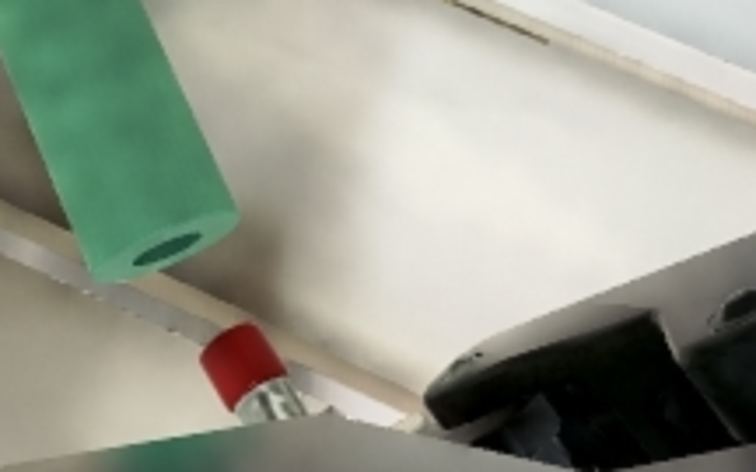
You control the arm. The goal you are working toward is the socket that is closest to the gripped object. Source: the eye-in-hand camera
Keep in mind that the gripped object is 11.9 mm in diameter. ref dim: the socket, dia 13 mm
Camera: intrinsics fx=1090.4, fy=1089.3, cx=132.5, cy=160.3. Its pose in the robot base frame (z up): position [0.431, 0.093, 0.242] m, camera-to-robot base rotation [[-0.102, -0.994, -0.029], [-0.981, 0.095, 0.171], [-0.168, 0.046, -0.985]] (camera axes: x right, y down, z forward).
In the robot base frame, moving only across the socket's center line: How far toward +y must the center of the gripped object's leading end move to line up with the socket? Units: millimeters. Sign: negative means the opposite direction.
+2.6
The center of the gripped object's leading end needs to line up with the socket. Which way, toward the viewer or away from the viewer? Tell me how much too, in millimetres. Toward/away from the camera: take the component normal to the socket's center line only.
Hard to tell from this view: somewhere between 11.0 mm toward and 2.0 mm away. A closer look or another angle would help.
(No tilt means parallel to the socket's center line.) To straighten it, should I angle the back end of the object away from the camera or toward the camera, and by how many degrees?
Away from the camera, 14 degrees
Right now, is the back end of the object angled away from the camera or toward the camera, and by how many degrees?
Toward the camera, 14 degrees
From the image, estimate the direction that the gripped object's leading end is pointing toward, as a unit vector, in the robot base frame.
[0.75, 0.48, -0.46]
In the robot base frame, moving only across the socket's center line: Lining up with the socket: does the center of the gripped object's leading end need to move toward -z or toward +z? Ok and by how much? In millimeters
Can't tell exactly from this view: somewhere between 4.0 mm -z and 6.0 mm +z. I'd look again from closer, or from another side.
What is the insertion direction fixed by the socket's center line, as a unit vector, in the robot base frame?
[0.90, 0.34, -0.26]
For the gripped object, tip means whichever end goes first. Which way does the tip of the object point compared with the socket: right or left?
Left
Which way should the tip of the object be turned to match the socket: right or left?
Right
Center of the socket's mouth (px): (167, 249)
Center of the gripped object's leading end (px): (224, 337)
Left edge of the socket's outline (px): (132, 264)
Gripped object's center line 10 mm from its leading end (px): (256, 387)
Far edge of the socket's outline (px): (171, 256)
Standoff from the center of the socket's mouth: 17.6 mm
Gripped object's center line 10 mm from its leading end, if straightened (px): (249, 393)
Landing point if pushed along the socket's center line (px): (182, 243)
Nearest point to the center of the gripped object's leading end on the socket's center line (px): (209, 344)
